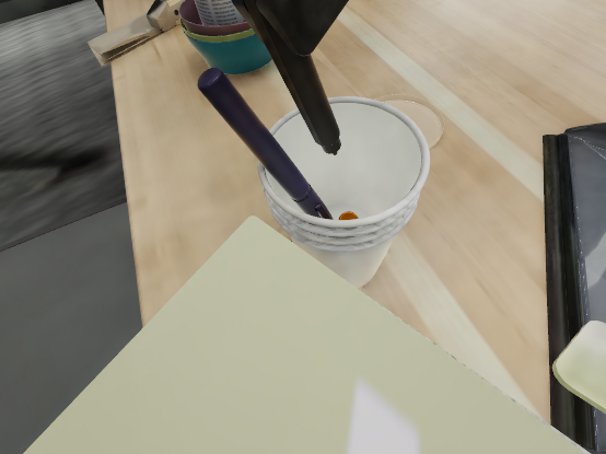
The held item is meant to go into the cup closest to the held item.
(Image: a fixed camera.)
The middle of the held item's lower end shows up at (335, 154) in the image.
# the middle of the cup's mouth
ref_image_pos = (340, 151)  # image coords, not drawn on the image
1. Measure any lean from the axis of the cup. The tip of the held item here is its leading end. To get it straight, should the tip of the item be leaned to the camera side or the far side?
Lean it 10° to the camera side.

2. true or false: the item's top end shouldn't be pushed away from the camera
false

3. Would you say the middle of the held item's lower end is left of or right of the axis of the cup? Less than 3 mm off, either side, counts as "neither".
neither

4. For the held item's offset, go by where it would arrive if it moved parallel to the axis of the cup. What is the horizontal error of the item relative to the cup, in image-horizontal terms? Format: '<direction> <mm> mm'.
left 2.4 mm
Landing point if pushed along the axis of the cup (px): (335, 156)
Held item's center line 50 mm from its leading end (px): (299, 73)
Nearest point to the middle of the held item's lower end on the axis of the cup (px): (340, 149)

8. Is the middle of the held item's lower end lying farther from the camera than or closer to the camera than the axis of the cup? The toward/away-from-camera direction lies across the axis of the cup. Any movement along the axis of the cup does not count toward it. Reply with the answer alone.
Closer

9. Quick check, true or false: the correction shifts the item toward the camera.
False
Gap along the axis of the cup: 1.5 mm

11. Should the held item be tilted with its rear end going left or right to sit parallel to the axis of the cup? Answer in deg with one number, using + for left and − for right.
-12
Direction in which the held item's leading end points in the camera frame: [0.34, 0.41, 0.85]
